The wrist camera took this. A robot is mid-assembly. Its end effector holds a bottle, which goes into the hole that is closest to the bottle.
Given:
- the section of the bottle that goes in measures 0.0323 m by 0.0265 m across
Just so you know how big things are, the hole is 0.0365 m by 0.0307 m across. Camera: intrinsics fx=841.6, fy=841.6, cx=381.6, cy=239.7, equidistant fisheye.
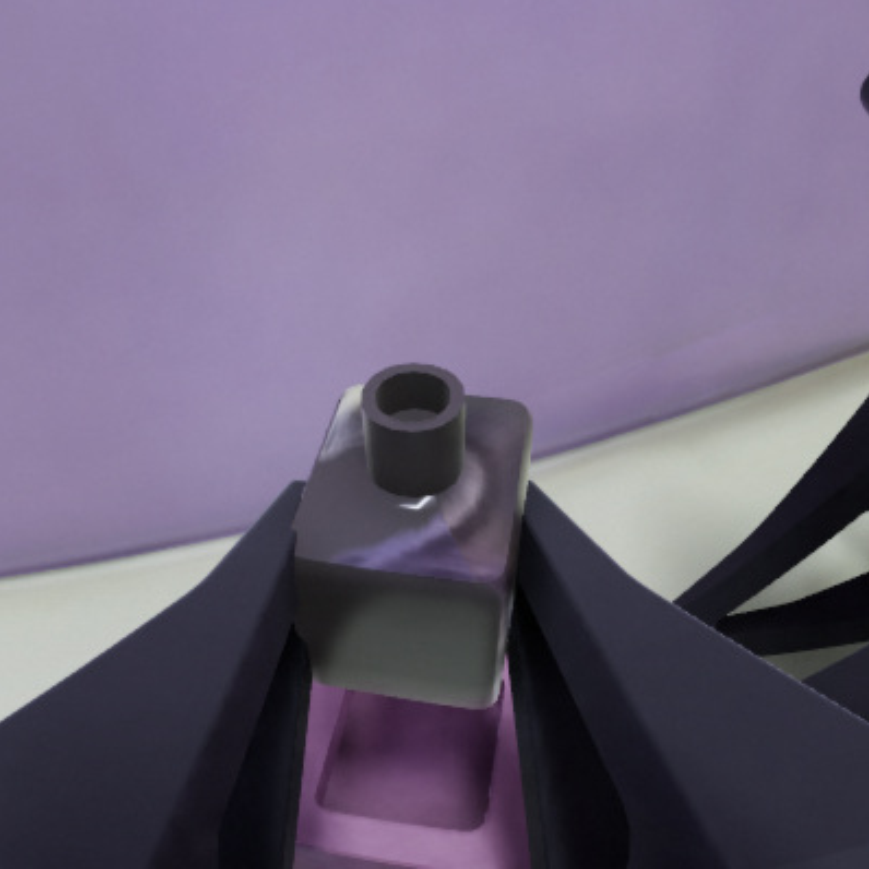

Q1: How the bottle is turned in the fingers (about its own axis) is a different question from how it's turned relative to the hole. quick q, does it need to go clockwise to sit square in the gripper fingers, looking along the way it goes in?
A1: no

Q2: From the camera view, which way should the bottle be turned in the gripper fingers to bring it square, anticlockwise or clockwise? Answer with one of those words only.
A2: anticlockwise

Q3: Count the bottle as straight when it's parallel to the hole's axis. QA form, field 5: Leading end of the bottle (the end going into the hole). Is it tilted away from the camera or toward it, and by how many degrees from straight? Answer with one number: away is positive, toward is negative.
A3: 4°

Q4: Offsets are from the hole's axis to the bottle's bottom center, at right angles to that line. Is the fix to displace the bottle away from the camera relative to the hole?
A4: Yes

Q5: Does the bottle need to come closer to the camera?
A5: No.
